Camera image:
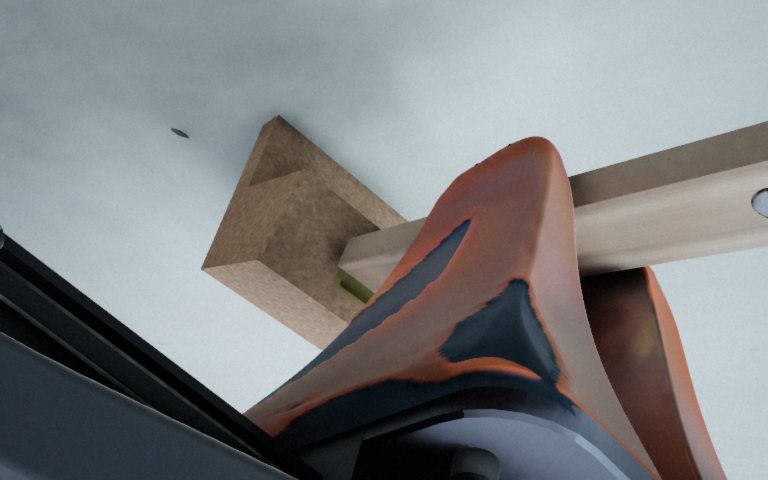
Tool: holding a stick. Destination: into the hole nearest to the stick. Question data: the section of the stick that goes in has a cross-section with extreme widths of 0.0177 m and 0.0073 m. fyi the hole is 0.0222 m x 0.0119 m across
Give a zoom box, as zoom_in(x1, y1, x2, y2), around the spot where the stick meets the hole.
zoom_in(250, 170, 470, 390)
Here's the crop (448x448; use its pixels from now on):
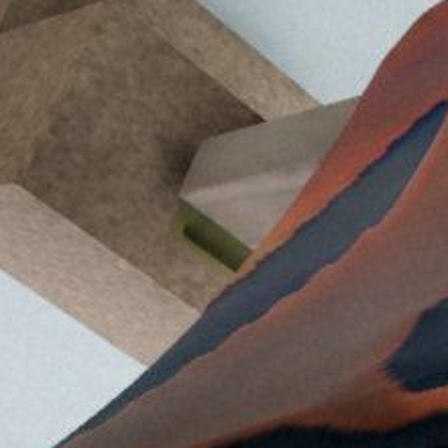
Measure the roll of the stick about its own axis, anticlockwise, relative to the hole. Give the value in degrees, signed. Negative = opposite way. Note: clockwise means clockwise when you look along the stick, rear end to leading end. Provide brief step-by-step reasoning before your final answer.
Across its leading end, its midline runs from (235, 239) to (259, 183)
Matched to the hole, that would run from (235, 239) to (259, 183)
So it's rolled about 0°
Answer: 0
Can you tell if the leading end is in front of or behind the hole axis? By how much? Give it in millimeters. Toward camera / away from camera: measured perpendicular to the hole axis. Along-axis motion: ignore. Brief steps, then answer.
Leading end at (247, 211), hole at (276, 241)
Gap along the axis ≈ 1.9 mm
Pushed straight in, it lands at (237, 212)
Its miss has a component of 35.9 px toward the viewer
Scale that way ≈ 7.33 px/mm
Offset = 35.9 / 7.33 = 4.9 mm
Answer: in front, 4.9 mm
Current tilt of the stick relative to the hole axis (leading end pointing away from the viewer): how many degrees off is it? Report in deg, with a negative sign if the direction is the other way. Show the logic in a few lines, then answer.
Leading end at (247, 211)
10 mm back along its center line: (306, 197)
If it were straight, that would be at (303, 204)
The difference has a component of 4.1 px away from the viewer
At about 7.6 px/mm, that's 4.1 / 7.6 = 0.5 mm
Its rear end leans asin(0.5 / 10) = 3° that way, so its leading end points toward the viewer
Answer: -3
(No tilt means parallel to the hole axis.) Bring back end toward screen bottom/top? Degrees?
Toward screen bottom, 4°
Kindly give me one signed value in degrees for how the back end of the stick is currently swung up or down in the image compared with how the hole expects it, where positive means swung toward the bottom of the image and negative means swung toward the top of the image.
-4°
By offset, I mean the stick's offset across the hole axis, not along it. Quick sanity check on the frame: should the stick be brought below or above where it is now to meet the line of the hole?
Below
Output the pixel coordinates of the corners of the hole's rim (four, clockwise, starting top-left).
(227, 141), (363, 248), (324, 338), (181, 233)
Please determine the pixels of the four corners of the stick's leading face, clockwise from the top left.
(201, 138), (314, 225), (292, 281), (176, 195)
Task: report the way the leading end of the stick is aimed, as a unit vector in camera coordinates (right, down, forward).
[-0.63, 0.17, 0.76]
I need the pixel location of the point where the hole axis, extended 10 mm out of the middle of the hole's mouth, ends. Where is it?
(332, 236)
